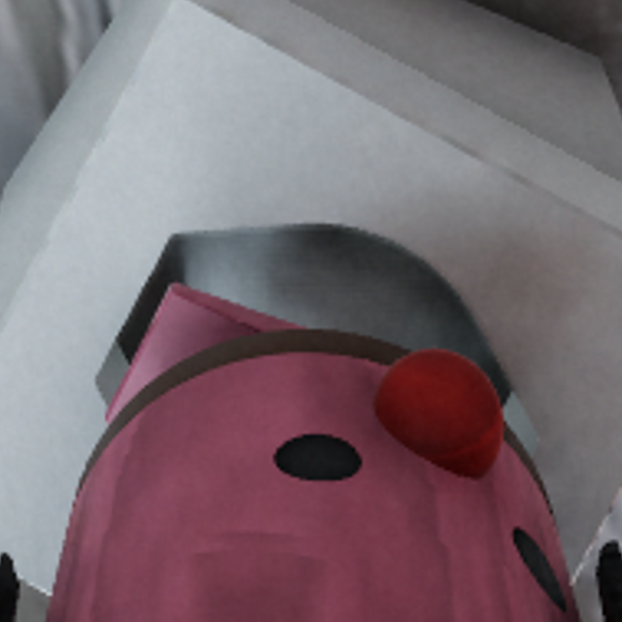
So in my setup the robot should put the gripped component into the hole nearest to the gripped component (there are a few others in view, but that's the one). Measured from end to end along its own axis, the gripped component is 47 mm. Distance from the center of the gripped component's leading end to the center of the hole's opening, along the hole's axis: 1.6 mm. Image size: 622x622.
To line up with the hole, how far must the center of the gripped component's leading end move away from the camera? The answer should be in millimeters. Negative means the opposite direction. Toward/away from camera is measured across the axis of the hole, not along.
0

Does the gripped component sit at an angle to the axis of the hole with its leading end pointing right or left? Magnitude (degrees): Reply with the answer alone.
1° right

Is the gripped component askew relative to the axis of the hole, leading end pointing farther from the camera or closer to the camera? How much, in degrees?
8° closer

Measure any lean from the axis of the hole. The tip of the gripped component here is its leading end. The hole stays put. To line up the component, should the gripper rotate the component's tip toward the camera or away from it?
Rotate the tip 8° away from the camera.
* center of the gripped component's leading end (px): (309, 423)
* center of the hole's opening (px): (315, 410)
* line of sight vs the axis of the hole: 23°
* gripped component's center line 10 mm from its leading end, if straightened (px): (312, 485)
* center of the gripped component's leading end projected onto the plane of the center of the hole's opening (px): (309, 413)
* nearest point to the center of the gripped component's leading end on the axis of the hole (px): (315, 419)
